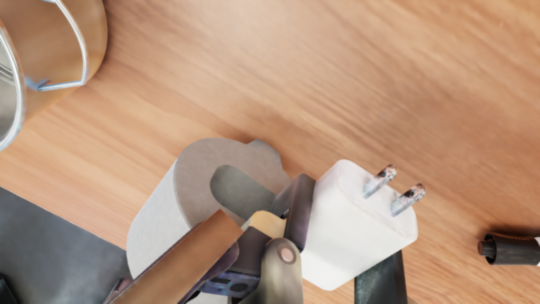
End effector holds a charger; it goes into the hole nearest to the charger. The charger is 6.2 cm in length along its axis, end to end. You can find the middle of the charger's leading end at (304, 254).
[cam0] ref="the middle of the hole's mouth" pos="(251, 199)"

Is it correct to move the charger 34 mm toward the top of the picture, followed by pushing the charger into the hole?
No. Swing the charger's tail end 6 degrees to the far side, pivoting on its leading end. Then make that move, and slide it straight in.
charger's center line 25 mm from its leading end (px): (339, 227)
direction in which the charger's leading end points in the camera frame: [-0.52, 0.60, 0.61]
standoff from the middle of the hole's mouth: 2 mm
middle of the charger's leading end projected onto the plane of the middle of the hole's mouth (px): (300, 256)
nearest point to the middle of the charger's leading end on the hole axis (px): (254, 196)
